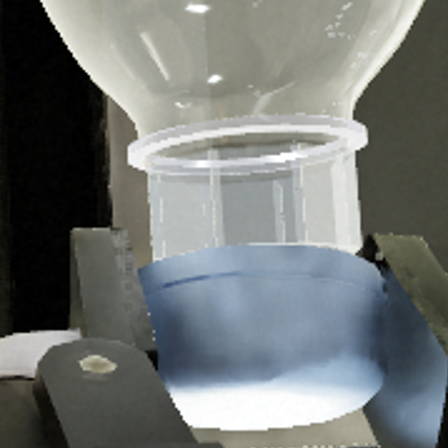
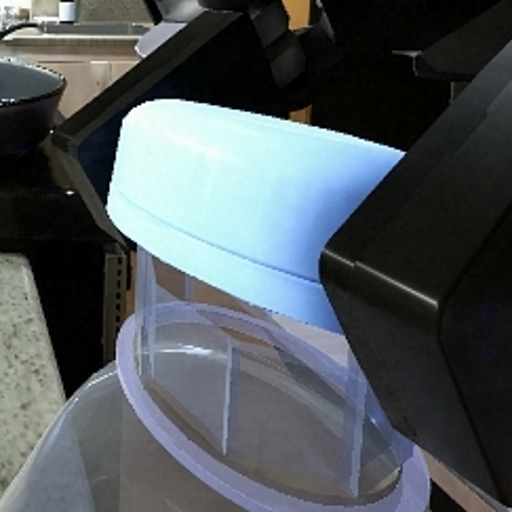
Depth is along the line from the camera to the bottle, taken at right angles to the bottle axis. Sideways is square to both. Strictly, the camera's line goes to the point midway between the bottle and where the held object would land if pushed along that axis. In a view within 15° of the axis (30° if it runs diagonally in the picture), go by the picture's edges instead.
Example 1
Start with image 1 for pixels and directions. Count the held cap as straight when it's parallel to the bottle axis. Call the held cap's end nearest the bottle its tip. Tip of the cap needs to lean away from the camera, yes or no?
No
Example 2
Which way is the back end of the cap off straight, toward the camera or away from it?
Toward the camera, by 12°.
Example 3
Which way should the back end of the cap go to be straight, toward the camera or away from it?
Away from the camera, by 12°.
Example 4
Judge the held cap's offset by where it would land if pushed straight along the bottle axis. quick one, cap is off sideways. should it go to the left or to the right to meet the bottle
to the right
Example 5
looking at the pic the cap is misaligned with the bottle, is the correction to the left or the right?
to the right
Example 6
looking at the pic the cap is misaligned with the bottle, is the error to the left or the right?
to the left
